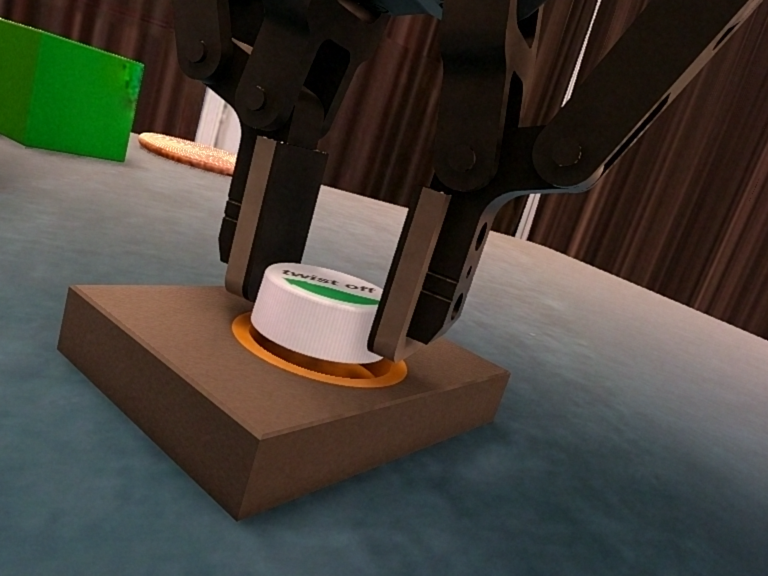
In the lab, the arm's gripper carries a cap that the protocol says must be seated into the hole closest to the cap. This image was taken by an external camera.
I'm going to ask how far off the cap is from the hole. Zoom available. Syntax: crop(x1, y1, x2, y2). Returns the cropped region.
crop(230, 220, 500, 490)
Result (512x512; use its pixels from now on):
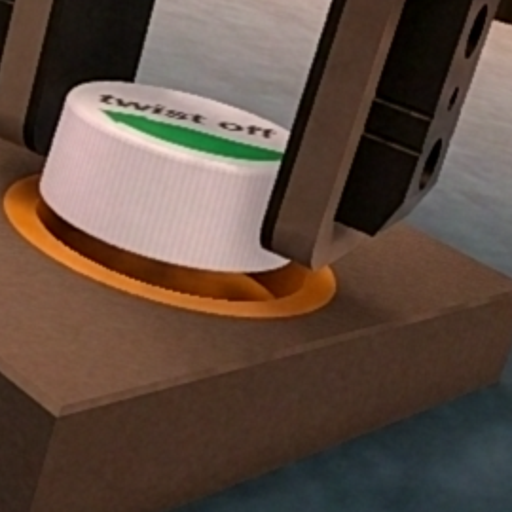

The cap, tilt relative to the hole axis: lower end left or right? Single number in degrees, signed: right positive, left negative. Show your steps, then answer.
Lower end at (170, 214)
10 mm back along its center line: (191, 140)
If it were straight, that would be at (192, 140)
The difference has a component of 1.0 px left
At about 8.12 px/mm, that's 1.0 / 8.12 = 0.1 mm
Its upper end leans asin(0.1 / 10) = 1° that way, so its lower end points right
Answer: 1
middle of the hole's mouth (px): (173, 236)
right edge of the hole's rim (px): (307, 274)
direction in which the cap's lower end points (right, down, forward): [-0.28, 0.93, 0.22]
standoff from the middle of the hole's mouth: 3.2 mm
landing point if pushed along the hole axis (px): (163, 238)
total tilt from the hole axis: 1 degree
